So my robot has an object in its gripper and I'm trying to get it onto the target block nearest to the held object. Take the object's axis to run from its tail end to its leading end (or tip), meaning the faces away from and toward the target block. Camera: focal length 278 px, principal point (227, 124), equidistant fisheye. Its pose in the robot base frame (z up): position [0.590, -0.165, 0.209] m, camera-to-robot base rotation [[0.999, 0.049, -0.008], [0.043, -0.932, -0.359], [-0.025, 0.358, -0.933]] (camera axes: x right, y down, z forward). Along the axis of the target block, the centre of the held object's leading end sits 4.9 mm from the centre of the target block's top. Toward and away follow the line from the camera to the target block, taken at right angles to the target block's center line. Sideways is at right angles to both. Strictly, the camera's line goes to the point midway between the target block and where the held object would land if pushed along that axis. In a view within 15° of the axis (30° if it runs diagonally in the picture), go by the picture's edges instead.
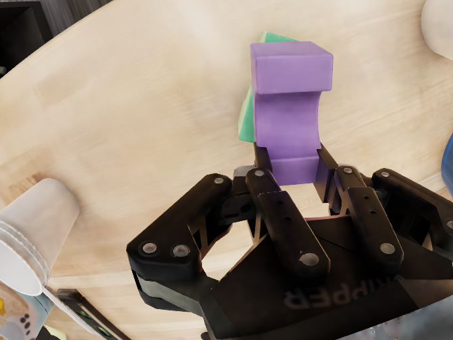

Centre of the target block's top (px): (279, 95)
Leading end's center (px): (281, 100)
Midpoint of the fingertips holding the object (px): (286, 155)
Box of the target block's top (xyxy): [237, 31, 322, 151]
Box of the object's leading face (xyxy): [249, 40, 311, 152]
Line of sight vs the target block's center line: 17°
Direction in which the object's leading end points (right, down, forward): [0.01, -0.44, 0.90]
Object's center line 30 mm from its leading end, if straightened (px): (290, 115)
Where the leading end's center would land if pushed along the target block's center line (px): (280, 98)
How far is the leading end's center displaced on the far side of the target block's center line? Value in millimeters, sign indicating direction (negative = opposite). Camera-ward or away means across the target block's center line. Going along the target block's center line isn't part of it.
+2.1
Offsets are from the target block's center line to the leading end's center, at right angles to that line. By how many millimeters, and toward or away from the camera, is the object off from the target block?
2.1 mm away from the camera.
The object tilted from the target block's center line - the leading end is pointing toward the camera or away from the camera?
Toward
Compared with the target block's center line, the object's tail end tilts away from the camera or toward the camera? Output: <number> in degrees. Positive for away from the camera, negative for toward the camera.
+5
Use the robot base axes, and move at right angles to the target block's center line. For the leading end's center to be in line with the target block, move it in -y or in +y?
+y
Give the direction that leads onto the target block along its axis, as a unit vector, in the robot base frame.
[0.00, 0.00, -1.00]
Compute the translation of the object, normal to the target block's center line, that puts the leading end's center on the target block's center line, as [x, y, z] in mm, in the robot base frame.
[-0.9, 2.0, 0.0]
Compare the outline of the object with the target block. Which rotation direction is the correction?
Clockwise
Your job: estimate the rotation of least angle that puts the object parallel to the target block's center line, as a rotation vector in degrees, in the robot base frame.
[-5, -1, 0]
